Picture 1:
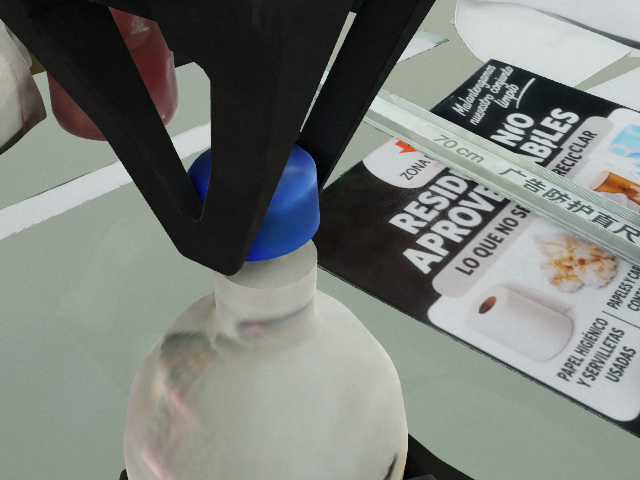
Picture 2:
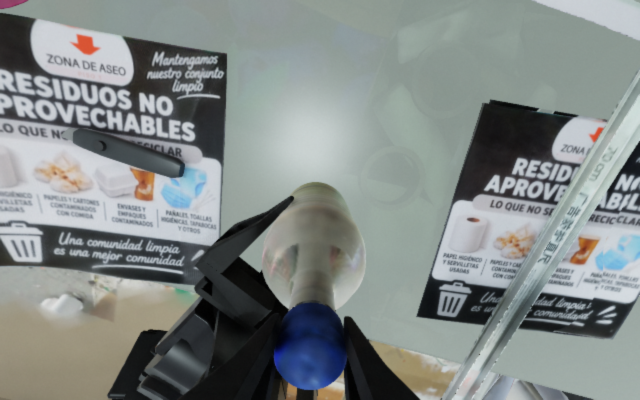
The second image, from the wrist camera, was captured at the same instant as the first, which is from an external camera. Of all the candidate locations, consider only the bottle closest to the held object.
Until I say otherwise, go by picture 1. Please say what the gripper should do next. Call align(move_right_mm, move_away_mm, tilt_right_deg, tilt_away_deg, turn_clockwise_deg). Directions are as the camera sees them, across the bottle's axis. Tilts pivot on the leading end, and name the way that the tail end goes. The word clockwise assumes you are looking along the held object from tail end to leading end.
align(1.6, -1.5, 5, -3, 0)
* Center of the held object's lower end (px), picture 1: (257,222)
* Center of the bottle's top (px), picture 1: (265,253)
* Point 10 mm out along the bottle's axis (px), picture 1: (264,219)
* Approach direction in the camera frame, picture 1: [-0.03, 0.78, 0.62]
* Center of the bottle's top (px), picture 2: (311,321)
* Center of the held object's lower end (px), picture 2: (311,331)
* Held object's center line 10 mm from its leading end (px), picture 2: (310,350)
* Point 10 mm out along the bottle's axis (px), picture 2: (310,339)
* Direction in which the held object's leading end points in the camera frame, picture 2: [0.01, -0.15, 0.99]
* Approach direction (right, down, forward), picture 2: [0.00, -0.25, 0.97]
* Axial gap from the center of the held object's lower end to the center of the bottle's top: 7.9 mm
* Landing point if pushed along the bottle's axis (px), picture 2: (312,317)
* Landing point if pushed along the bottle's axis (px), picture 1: (258,249)
